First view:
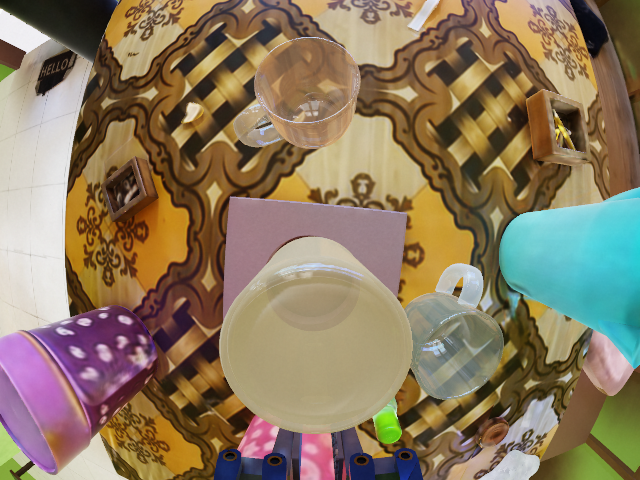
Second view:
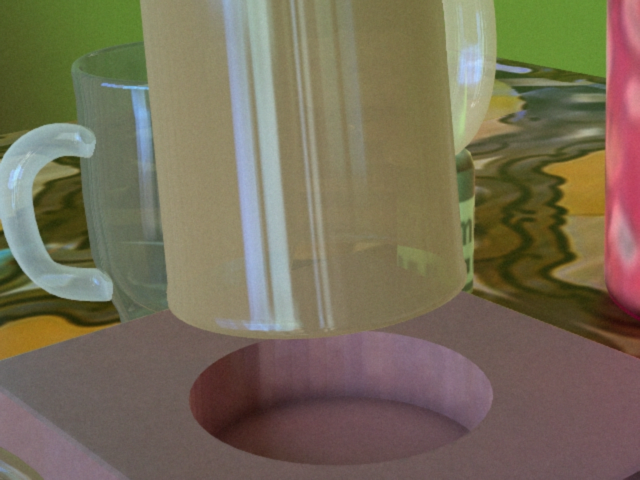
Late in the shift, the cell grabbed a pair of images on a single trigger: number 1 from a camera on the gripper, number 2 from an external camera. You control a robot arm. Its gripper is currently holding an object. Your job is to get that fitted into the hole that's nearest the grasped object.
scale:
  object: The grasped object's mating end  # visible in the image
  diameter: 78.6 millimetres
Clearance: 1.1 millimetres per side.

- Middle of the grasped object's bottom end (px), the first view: (313, 287)
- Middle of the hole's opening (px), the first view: (308, 281)
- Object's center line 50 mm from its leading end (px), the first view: (314, 304)
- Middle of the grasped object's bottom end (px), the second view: (317, 285)
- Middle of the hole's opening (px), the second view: (340, 390)
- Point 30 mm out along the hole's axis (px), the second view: (338, 286)
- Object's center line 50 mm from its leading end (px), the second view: (300, 99)
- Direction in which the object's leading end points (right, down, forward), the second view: [0.09, 0.95, 0.29]
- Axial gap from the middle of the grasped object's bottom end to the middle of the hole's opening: 28.8 mm
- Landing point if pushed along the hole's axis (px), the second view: (319, 384)
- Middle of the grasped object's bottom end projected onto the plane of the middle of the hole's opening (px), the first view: (315, 279)

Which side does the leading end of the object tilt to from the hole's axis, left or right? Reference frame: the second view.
Right

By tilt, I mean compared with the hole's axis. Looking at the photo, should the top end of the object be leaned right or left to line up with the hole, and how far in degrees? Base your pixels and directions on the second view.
Right, 4°

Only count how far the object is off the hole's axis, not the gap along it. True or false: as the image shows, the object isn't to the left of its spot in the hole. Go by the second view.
False

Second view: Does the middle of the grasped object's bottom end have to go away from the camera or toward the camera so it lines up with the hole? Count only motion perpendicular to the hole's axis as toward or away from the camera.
Toward

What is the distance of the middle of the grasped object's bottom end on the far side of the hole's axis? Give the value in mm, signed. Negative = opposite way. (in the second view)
3.7

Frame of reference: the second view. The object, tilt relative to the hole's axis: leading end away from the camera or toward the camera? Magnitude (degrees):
Toward, 3°

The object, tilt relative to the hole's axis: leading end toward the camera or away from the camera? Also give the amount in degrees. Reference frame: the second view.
Toward, 3°
